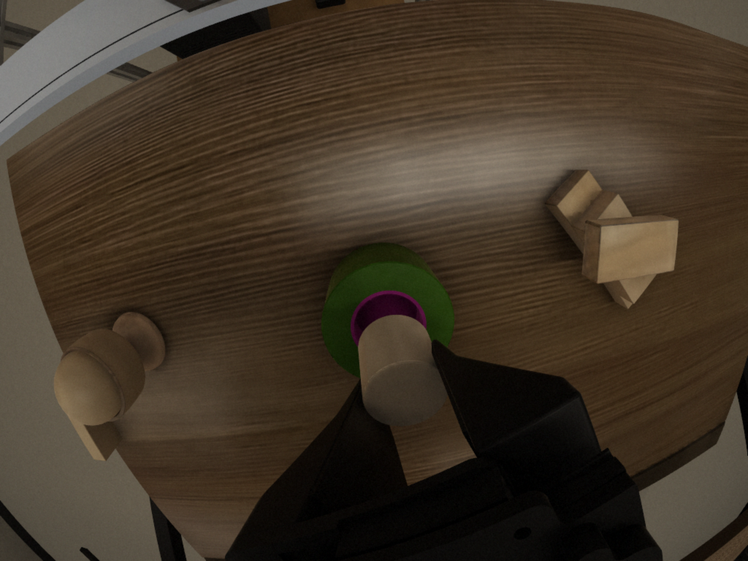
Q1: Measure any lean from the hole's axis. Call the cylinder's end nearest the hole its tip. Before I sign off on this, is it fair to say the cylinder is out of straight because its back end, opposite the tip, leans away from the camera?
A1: Yes
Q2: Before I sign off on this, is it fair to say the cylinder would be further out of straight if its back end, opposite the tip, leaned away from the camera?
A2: Yes
